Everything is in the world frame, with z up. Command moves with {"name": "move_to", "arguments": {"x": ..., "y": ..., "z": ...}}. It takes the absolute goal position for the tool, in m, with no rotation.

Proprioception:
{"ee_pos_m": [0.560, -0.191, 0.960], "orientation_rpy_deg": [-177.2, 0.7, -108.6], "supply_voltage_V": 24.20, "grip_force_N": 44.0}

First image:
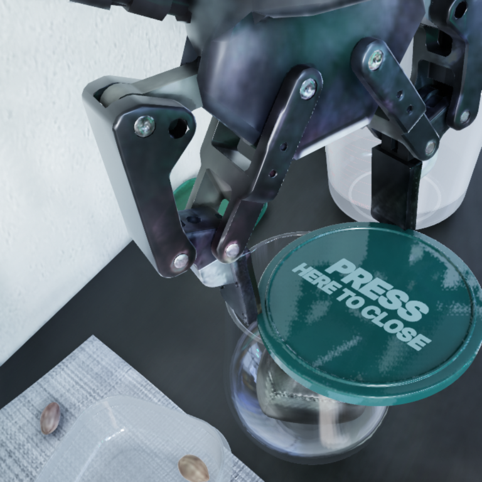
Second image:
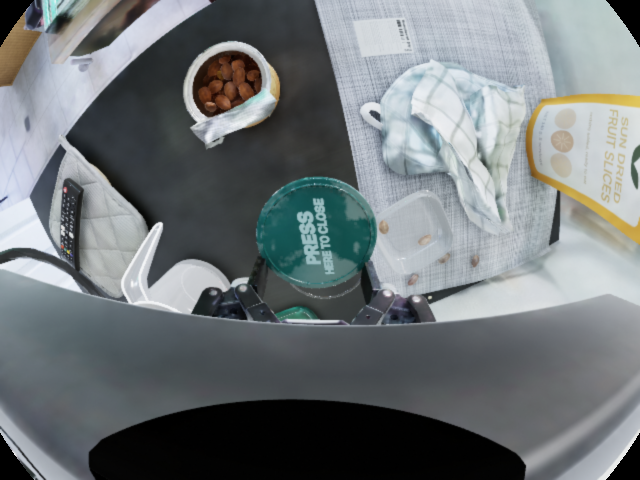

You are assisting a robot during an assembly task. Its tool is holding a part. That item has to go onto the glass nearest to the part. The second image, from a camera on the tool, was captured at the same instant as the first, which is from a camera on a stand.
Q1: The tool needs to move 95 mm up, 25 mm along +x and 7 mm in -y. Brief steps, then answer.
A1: Now at [0.560, -0.191, 0.960]
Move by [0.025, -0.007, 0.095]
x: 0.560 + 0.025 = 0.585
y: -0.191 - 0.007 = -0.198
z: 0.960 + 0.095 = 1.055
So: {"name": "move_to", "arguments": {"x": 0.585, "y": -0.198, "z": 1.055}}

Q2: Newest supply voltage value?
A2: 24.20 V

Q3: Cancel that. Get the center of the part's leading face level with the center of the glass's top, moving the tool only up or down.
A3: {"name": "move_to", "arguments": {"x": 0.560, "y": -0.191, "z": 0.951}}
